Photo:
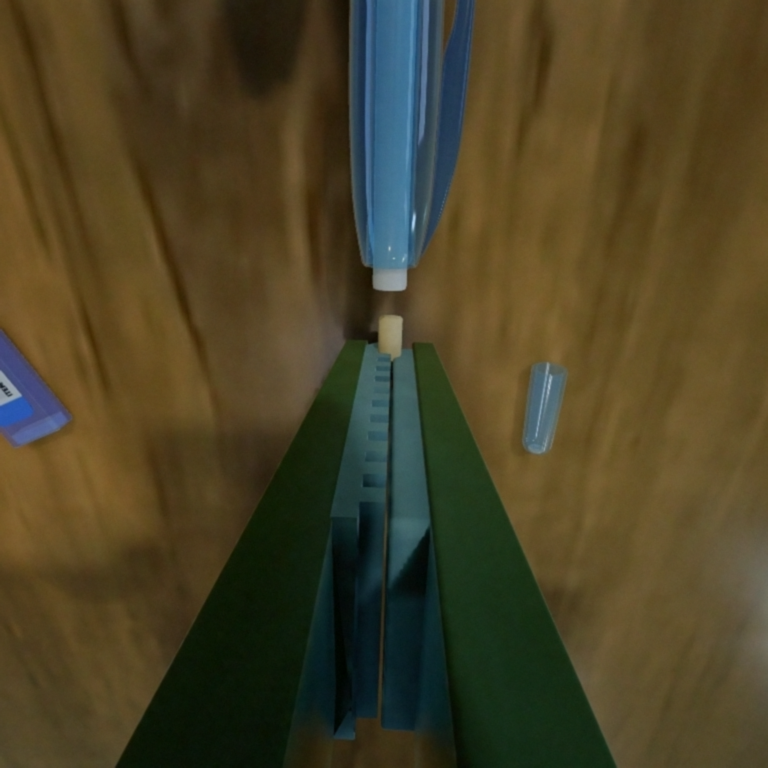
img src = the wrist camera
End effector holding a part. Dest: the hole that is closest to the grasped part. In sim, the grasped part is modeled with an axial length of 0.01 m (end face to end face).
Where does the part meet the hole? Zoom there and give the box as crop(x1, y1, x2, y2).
crop(320, 250, 450, 380)
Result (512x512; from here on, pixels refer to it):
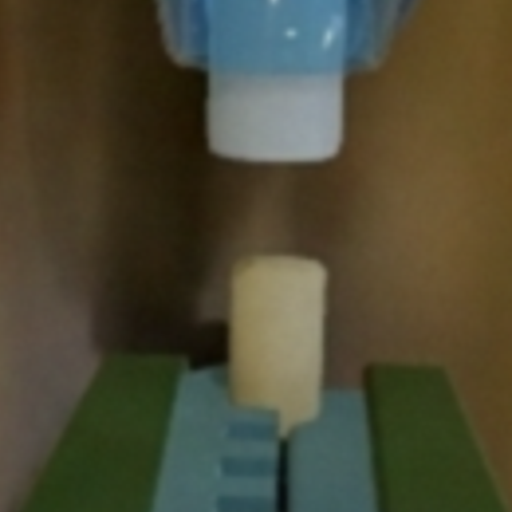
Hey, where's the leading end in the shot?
(278, 261)
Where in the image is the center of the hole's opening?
(273, 150)
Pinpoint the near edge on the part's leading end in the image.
(279, 267)
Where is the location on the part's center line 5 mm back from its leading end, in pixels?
(274, 390)
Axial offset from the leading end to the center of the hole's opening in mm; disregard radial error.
5.7 mm
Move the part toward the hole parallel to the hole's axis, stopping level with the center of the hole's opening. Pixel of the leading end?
(282, 109)
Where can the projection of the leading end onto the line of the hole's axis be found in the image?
(270, 323)
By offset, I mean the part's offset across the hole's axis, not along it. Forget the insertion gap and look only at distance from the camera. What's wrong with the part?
Too far from the camera.
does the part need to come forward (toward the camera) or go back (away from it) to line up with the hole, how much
forward, 9.5 mm
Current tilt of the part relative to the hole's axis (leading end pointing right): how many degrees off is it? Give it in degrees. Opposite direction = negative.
1
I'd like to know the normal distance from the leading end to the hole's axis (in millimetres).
9.5 mm
